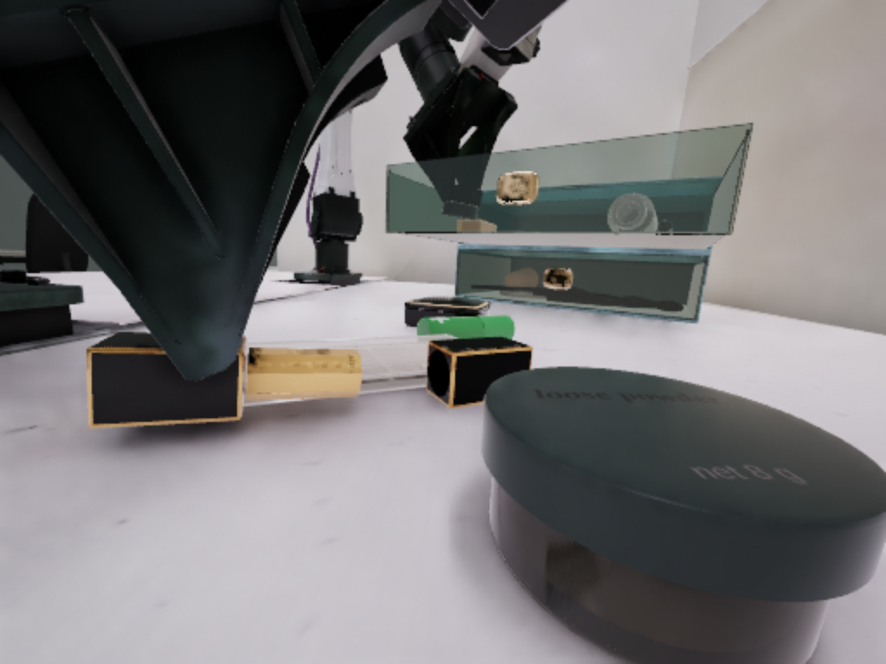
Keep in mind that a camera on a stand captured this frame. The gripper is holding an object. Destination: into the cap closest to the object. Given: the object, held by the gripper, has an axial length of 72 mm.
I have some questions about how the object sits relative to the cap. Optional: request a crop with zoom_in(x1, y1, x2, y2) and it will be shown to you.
zoom_in(150, 230, 540, 620)
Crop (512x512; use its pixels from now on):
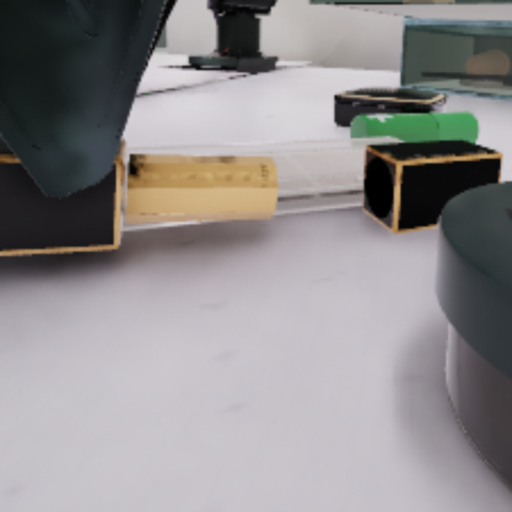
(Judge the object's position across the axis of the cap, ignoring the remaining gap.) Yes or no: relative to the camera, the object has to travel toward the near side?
Yes
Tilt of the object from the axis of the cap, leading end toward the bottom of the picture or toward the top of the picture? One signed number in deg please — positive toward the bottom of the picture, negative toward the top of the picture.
5
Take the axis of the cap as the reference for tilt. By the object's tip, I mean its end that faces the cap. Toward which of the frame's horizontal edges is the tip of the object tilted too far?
Toward the bottom edge
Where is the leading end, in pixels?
[270, 187]
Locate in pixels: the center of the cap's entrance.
[378, 187]
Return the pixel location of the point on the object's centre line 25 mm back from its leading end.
[173, 188]
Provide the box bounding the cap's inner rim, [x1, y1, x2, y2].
[365, 156, 393, 218]
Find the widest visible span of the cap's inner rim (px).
62 px
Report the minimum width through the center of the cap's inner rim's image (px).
28 px
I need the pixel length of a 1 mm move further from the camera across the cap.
1.5
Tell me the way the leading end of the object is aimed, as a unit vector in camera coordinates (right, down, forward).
[0.90, 0.04, 0.44]
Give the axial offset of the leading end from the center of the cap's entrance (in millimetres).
31.1 mm
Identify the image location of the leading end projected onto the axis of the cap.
[276, 198]
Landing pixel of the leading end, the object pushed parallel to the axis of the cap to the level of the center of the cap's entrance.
[369, 178]
